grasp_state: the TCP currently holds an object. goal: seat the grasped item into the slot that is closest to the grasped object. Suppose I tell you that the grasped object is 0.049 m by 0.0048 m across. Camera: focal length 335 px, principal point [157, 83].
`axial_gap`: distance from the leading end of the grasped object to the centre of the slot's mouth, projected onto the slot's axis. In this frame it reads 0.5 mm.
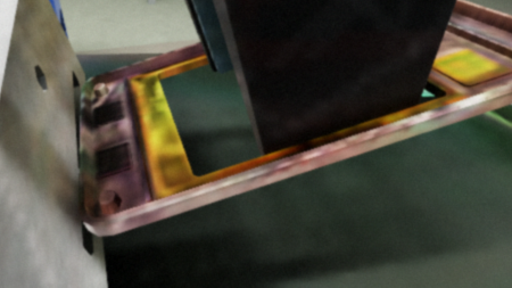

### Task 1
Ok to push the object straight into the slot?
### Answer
No. Turn the object 9° counterclockwise, as seen from its back end. Then push it straight in.
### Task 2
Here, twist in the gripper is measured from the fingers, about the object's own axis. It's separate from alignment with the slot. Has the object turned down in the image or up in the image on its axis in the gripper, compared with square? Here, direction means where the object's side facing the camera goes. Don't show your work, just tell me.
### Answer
Up
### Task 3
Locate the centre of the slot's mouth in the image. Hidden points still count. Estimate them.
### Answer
[80, 143]
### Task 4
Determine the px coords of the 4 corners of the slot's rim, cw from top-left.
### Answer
[72, 68], [79, 83], [94, 259], [83, 247]
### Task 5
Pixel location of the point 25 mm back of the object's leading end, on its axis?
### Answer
[187, 109]
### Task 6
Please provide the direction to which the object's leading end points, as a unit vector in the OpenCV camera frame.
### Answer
[-0.95, 0.31, -0.01]
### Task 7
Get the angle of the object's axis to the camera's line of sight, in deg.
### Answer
76
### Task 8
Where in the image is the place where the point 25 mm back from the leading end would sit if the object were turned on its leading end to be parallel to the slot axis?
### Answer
[187, 108]
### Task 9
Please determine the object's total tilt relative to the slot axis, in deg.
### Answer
1
